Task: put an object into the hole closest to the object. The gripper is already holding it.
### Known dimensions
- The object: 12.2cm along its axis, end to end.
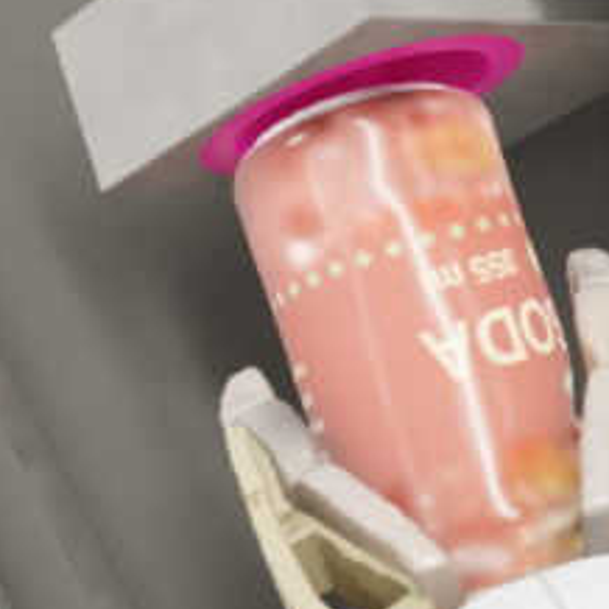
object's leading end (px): [349, 119]
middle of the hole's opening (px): [362, 107]
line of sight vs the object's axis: 75°
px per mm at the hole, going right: 4.1
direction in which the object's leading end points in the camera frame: [-0.30, -0.93, 0.22]

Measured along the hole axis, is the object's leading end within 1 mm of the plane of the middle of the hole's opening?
yes
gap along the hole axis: 0.1 mm
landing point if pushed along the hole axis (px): [348, 118]

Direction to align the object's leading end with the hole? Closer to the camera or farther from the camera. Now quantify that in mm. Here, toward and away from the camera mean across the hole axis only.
Can't tell exactly from this view: somewhere between 14.0 mm closer and 2.0 mm closer. I'd look again from closer, or from another side.
